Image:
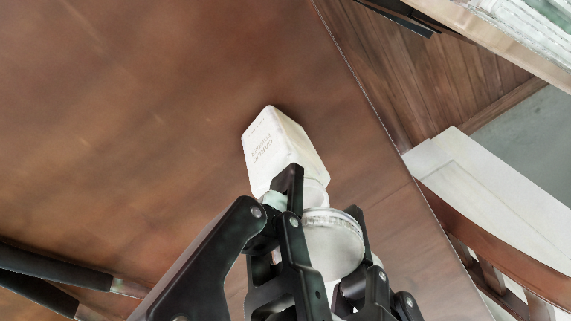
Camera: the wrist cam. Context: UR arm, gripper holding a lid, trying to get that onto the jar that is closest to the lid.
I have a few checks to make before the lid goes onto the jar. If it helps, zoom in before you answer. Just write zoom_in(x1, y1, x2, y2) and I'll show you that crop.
zoom_in(180, 80, 400, 300)
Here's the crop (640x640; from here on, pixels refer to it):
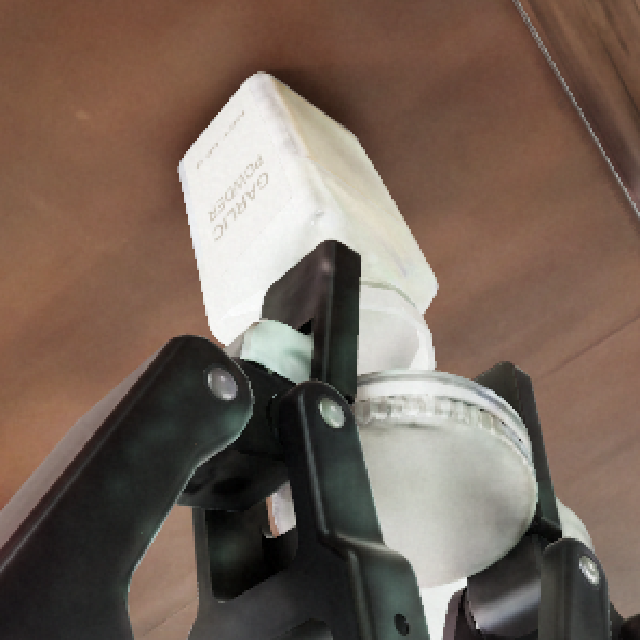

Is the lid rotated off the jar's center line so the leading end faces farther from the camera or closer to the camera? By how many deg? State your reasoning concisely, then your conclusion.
If it were straight, the lid would be seen about 52° from end-on
It's seen about 47° from end-on
Its back end leans 52 - 47 = 5° closer to the camera, so its leading end points farther from the camera
=> Farther, 5 deg

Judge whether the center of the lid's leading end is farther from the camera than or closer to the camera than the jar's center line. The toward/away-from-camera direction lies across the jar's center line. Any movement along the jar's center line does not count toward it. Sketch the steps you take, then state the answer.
Leading end at (398, 465), jar at (350, 373)
Gap along the axis ≈ 39.4 mm
Pushed straight on, it lands at (342, 319)
Its miss has a component of 54.4 px closer to the camera
Scale that way ≈ 3.44 px/mm
Offset = 54.4 / 3.44 = 15.8 mm
=> Closer

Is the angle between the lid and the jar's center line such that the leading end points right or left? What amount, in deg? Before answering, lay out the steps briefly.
Leading end at (398, 465)
10 mm back along its center line: (404, 512)
If it were straight, that would be at (417, 512)
The difference has a component of 11.5 px left
At about 6.22 px/mm, that's 11.5 / 6.22 = 1.8 mm
Its back end leans asin(1.8 / 10) = 10° that way, so its leading end points right
=> Right, 10 deg
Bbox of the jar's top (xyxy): [264, 303, 434, 436]
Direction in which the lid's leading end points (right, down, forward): [-0.01, -0.54, 0.84]
